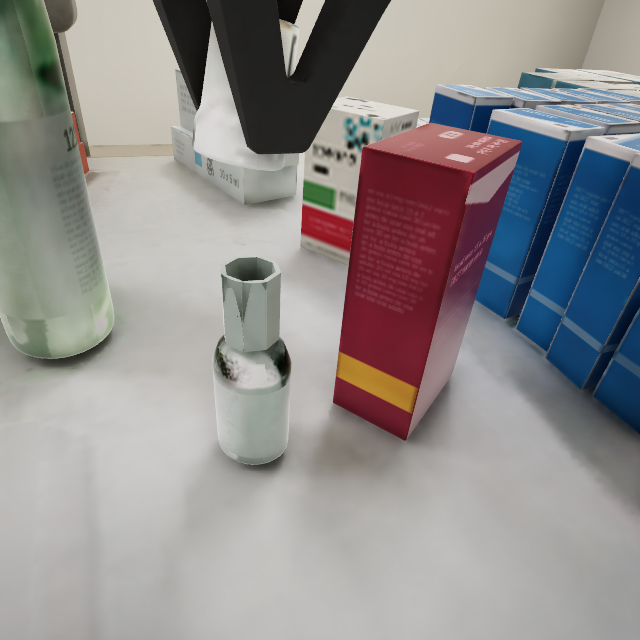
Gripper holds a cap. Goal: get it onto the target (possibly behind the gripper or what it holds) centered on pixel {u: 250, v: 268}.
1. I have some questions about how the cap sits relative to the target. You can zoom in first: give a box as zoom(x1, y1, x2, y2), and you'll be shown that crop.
zoom(130, 70, 410, 350)
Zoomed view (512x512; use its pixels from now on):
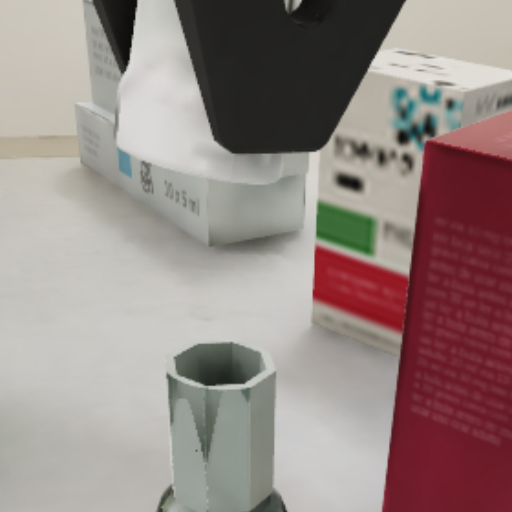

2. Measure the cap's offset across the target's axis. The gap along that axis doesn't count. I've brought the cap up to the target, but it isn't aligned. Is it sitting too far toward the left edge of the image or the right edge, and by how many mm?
The left edge, 2 mm

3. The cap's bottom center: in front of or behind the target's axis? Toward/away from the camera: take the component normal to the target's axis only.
In front

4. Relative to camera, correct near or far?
Far

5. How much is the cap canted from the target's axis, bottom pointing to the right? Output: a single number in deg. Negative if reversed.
-9.4

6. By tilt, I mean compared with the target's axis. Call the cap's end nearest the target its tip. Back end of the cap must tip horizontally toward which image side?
Left

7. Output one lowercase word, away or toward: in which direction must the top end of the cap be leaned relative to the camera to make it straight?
toward
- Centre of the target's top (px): (220, 363)
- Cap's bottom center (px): (198, 161)
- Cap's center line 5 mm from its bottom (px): (203, 122)
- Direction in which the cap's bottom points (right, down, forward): [-0.22, 0.86, 0.46]
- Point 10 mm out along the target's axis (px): (219, 303)
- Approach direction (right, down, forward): [-0.07, 0.82, 0.57]
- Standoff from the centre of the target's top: 31 mm
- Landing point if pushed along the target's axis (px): (204, 367)
